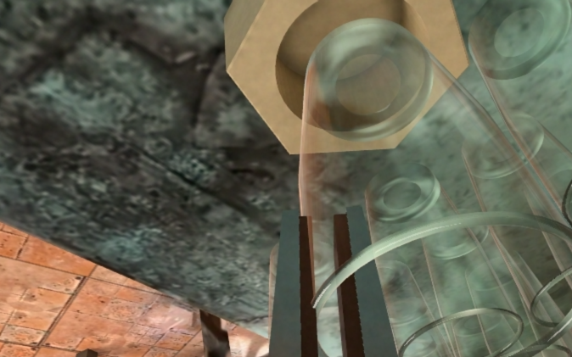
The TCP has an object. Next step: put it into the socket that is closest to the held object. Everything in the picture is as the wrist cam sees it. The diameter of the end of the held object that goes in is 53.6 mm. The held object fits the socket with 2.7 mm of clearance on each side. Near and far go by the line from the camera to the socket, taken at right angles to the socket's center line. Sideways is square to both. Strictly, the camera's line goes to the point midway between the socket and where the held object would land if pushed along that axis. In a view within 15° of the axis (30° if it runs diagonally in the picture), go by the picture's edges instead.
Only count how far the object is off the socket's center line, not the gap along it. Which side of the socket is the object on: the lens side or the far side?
the far side
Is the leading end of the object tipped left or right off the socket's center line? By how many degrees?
1° right
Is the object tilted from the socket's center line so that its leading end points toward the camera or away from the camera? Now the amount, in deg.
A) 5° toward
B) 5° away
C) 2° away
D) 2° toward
B
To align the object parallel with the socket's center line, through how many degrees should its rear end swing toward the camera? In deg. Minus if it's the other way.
-5
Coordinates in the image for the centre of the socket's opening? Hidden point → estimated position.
x=353, y=68
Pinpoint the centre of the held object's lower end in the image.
x=365, y=78
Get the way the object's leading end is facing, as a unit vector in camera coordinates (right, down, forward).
[-0.11, -0.67, 0.73]
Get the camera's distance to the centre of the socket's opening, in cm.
18.5 cm
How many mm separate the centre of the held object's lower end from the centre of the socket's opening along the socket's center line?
4.7 mm
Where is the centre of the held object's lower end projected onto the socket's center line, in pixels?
x=356, y=74
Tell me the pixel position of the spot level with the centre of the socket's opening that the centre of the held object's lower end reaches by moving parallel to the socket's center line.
x=362, y=71
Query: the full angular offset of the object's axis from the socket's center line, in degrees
5
